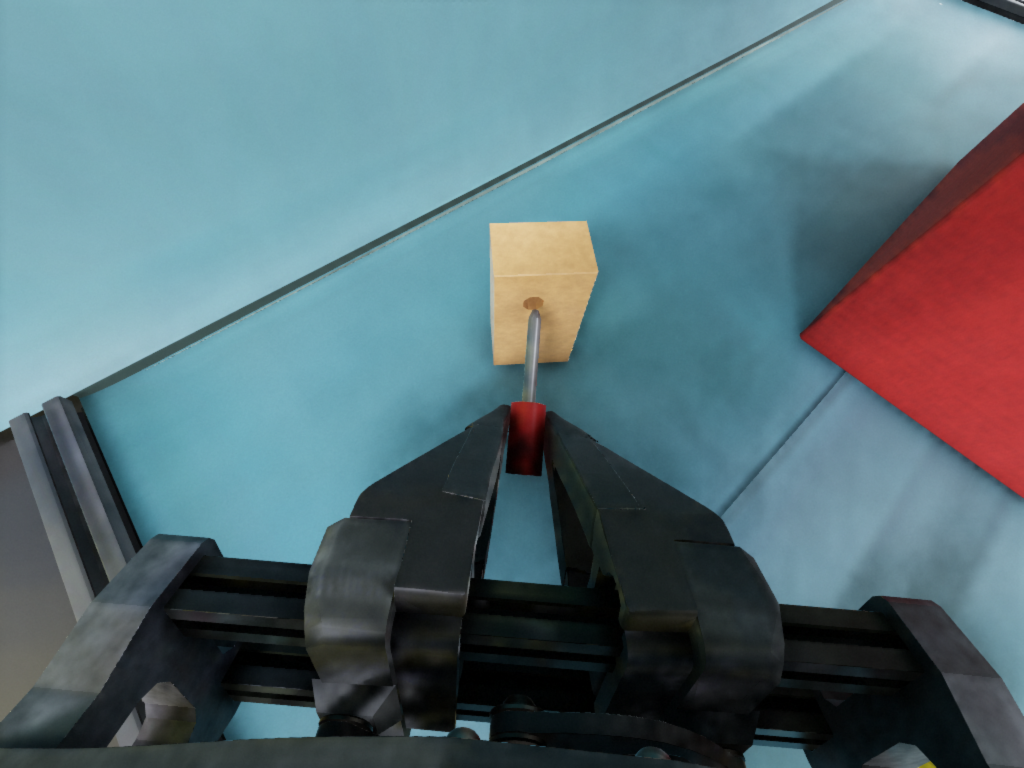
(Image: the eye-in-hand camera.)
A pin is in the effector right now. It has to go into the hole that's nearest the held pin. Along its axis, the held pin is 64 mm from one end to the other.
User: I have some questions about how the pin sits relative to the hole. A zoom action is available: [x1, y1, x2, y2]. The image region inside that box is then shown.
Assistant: [480, 250, 610, 380]
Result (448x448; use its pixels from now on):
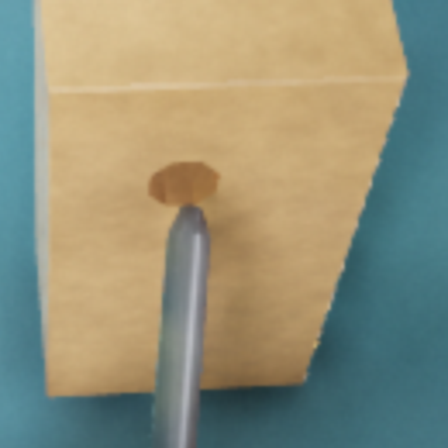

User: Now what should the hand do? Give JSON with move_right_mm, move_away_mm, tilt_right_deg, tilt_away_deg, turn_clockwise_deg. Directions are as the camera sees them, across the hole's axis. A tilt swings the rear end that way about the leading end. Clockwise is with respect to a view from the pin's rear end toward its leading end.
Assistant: {"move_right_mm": -0.5, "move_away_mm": 4.8, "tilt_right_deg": 11, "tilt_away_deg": -13, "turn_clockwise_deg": 0}
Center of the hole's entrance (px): [183, 184]
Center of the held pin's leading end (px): [190, 207]
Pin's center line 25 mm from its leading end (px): [175, 417]
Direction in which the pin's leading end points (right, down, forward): [0.08, -0.98, 0.20]
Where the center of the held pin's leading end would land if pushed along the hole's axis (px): [184, 158]
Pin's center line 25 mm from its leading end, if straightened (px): [216, 396]
